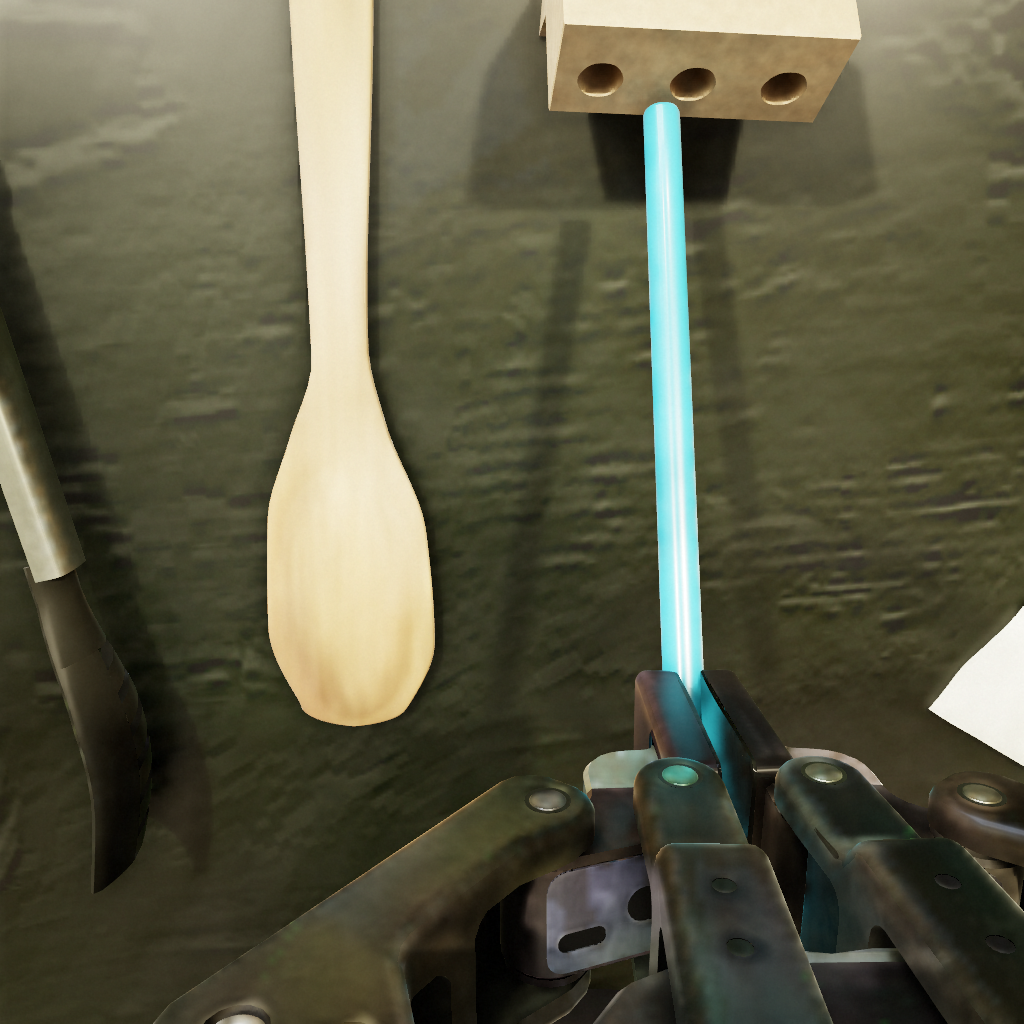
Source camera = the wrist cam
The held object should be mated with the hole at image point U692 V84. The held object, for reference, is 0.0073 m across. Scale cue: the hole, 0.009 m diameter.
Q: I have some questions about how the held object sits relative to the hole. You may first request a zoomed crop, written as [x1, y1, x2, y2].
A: [570, 50, 770, 250]
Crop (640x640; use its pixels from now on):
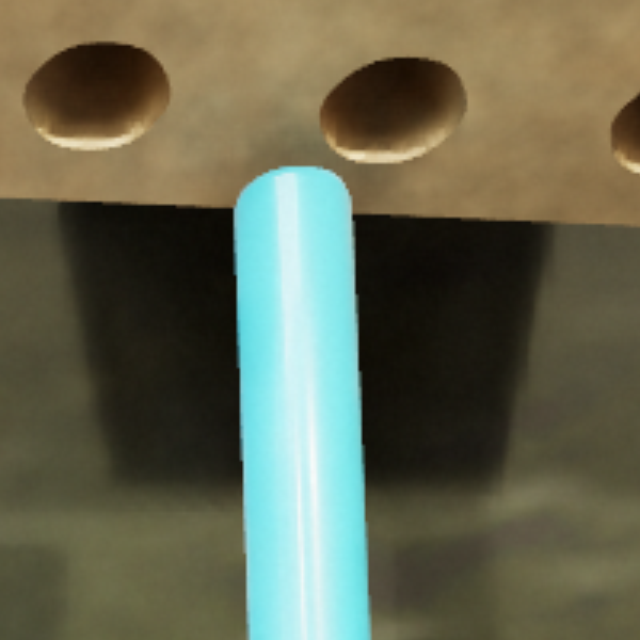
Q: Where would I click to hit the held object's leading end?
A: (292, 193)
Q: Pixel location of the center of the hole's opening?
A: (392, 111)
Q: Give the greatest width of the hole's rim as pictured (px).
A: 149 px
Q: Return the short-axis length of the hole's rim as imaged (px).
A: 102 px
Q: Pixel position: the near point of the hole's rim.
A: (389, 57)
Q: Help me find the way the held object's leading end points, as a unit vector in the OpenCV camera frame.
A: [-0.01, -0.98, 0.18]
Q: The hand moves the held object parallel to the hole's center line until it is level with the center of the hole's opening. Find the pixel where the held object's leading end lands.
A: (290, 163)
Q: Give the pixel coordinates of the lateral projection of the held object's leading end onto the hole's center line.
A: (395, 141)
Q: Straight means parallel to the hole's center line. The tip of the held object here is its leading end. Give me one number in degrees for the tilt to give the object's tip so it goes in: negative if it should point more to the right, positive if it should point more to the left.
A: +2°
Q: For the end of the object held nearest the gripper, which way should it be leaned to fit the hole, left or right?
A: right
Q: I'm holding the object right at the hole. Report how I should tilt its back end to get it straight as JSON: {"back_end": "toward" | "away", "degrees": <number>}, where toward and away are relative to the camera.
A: {"back_end": "toward", "degrees": 6}
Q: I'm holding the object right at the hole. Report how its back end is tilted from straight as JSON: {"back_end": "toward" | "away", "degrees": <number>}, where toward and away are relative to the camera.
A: {"back_end": "away", "degrees": 6}
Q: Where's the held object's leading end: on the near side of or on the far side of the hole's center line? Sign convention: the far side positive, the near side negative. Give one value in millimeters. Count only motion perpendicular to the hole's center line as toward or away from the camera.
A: 3.1
